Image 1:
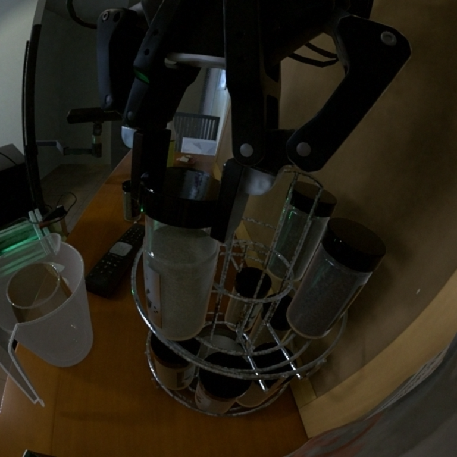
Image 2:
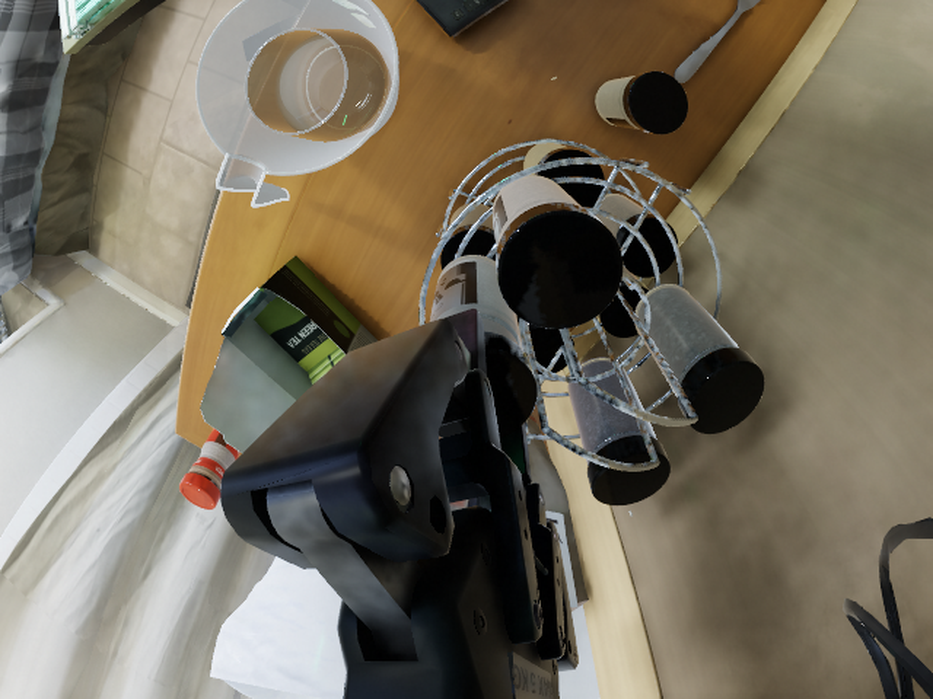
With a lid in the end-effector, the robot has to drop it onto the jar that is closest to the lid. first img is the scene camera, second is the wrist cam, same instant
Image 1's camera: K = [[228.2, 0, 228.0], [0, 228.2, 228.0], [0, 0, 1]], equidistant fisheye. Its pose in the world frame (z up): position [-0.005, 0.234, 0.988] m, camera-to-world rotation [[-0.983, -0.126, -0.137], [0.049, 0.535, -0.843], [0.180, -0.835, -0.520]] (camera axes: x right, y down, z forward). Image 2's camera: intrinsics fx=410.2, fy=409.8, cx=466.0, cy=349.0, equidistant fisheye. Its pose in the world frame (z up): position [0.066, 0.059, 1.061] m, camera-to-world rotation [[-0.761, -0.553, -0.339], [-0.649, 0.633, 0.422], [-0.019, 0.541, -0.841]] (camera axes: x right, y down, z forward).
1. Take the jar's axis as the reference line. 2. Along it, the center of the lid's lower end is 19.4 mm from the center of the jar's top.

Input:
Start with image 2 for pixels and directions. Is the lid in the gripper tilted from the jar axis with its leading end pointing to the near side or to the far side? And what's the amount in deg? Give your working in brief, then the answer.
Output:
Leading end at (474, 381)
10 mm back along its center line: (476, 397)
If it were straight, that would be at (474, 397)
The difference has a component of 0.0 px to the near side
At about 2.1 px/mm, that's 0.0 / 2.1 = 0.0 mm
Its back end leans asin(0.0 / 10) = 0° that way
=> 0°
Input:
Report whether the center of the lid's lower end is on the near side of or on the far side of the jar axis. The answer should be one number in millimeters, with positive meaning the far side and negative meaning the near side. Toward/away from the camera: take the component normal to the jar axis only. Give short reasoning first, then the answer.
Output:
Image 2: leading end at (474, 381), jar at (473, 357)
Image 1: leading end at (182, 205), jar at (181, 239)
Let g be the gap along the axis, d the offset away from image 2's camera, and s the offset to the right in image 2
s ≈ 0.1 mm
In image 2 it looks 9.0 mm out along the axis: 0.56 g + 0.83 d = 9.0
In image 1 it looks 16.8 mm out along the axis: 0.81 g - 0.47 d + 0.35 s = 16.8
Solving: g = 19.4 mm, d = -2.2 mm
=> -2.2
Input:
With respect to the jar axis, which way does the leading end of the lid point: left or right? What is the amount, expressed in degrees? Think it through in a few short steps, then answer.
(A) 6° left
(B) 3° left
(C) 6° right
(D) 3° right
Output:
Leading end at (474, 381)
10 mm back along its center line: (476, 397)
If it were straight, that would be at (474, 397)
The difference has a component of 2.6 px right
At about 2.72 px/mm, that's 2.6 / 2.72 = 1.0 mm
Its back end leans asin(1.0 / 10) = 6° that way, so its leading end points left
=> A
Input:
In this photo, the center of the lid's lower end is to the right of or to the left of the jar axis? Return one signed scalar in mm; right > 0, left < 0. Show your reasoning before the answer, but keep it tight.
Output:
Leading end at (474, 381), jar at (473, 357)
Gap along the axis ≈ 19.4 mm
Pushed straight on, it lands at (474, 353)
Its miss has a component of 0.4 px right
Scale that way ≈ 2.34 px/mm
Offset = 0.4 / 2.34 = 0.2 mm
=> 0.2
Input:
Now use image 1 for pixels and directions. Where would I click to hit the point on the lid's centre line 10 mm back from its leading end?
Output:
(185, 187)
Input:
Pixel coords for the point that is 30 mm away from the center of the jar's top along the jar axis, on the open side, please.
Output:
(186, 188)
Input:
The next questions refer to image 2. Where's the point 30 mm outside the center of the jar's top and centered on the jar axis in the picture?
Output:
(473, 403)
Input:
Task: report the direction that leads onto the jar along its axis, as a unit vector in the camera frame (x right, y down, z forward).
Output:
[0.02, -0.54, 0.84]
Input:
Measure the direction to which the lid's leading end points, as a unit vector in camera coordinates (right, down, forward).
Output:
[-0.08, -0.54, 0.84]
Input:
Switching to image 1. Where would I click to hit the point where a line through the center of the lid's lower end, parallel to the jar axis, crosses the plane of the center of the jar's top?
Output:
(179, 237)
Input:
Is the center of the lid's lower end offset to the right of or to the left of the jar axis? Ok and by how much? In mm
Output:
Left, 1.2 mm
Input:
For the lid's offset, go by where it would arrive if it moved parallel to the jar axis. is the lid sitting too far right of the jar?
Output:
no
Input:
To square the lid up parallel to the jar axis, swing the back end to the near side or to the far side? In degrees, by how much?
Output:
Near side, 3°
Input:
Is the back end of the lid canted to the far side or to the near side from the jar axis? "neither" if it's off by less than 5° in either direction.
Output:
neither
